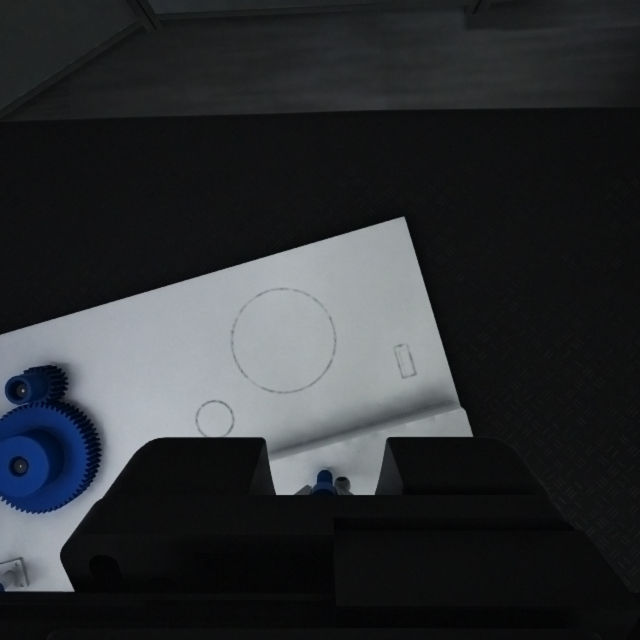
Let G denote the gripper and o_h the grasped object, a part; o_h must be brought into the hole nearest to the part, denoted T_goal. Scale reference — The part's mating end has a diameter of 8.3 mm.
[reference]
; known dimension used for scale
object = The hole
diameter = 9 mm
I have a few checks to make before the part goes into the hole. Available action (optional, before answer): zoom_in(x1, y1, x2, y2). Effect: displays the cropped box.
zoom_in(270, 430, 370, 530)
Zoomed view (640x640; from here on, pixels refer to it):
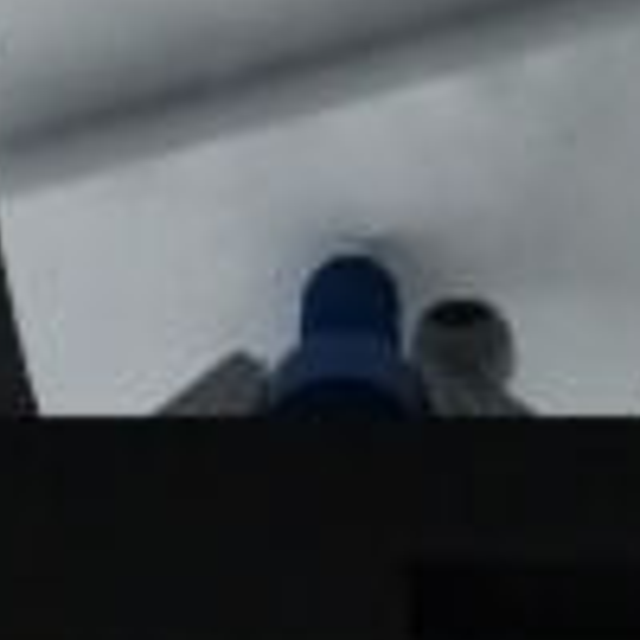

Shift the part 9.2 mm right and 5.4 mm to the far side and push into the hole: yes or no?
No. Swing the part's rear end 3° to the far side, pivoting on its leading end. Then make that move, and guide it straight in.

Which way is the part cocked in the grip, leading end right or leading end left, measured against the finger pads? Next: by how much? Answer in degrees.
Right, 2°
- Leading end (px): (351, 303)
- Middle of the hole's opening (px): (462, 354)
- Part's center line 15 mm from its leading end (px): (345, 386)
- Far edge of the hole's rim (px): (464, 408)
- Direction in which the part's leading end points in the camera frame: [0.05, 0.07, 1.00]
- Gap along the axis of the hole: 2.1 mm
